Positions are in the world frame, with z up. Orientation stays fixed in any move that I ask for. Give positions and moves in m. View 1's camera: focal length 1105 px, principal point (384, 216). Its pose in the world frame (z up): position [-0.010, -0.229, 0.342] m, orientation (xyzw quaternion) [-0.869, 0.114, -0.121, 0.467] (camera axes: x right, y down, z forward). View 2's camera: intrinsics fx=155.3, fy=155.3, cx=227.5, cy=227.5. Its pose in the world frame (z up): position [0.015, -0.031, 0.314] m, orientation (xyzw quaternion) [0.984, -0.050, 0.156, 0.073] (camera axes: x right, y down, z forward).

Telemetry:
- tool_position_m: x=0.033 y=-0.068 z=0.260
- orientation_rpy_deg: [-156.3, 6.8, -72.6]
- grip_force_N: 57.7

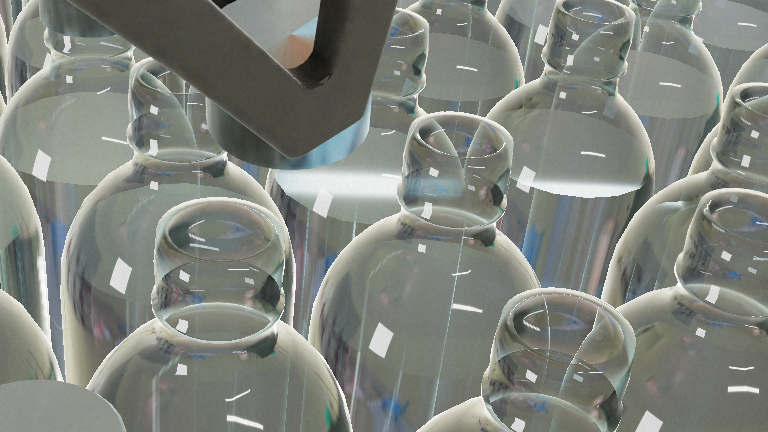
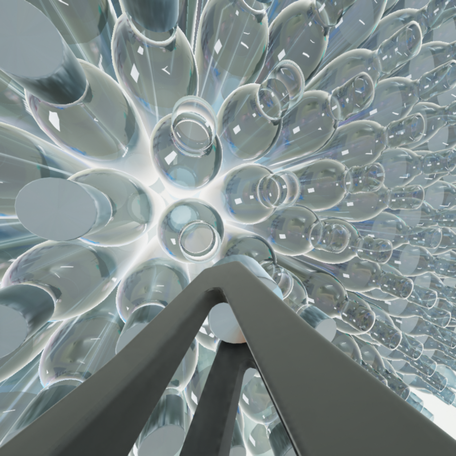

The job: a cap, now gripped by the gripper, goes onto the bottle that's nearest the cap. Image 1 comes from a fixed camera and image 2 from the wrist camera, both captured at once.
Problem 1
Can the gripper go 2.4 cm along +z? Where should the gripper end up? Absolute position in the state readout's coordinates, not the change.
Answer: x=0.033 y=-0.068 z=0.284
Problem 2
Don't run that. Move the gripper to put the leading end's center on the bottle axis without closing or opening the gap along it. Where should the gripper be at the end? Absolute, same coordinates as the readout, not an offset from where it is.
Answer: x=0.024 y=-0.056 z=0.260
